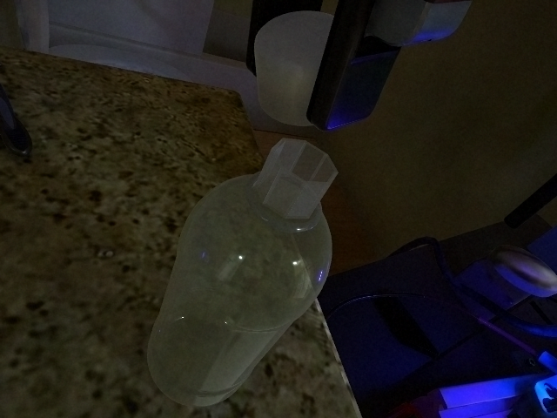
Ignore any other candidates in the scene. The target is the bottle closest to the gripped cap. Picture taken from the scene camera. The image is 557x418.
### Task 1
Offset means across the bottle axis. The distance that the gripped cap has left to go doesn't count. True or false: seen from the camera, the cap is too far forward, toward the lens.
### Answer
False
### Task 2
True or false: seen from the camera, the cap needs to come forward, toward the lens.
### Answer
True
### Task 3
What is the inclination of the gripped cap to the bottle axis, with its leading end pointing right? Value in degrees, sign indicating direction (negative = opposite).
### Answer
19
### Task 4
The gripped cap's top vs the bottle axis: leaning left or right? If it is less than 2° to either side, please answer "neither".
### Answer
Left
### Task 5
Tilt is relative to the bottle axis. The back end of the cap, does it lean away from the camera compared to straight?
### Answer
No
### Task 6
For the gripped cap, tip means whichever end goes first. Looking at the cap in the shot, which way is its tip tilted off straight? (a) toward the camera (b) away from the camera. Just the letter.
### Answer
b
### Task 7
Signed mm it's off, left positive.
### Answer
9.9 mm
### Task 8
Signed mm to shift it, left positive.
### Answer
-9.9 mm
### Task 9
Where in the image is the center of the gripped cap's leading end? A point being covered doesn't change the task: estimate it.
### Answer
(303, 94)
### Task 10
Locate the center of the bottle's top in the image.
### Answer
(305, 160)
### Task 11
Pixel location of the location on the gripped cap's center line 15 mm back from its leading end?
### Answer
(304, 49)
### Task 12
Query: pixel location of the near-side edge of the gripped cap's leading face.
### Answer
(292, 125)
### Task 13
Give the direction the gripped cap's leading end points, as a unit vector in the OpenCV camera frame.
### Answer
[0.05, 0.56, 0.83]
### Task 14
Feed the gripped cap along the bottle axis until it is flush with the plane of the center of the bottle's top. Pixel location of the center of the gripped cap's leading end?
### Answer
(286, 131)
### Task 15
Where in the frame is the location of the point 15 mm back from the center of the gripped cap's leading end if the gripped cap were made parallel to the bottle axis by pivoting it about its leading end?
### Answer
(326, 48)
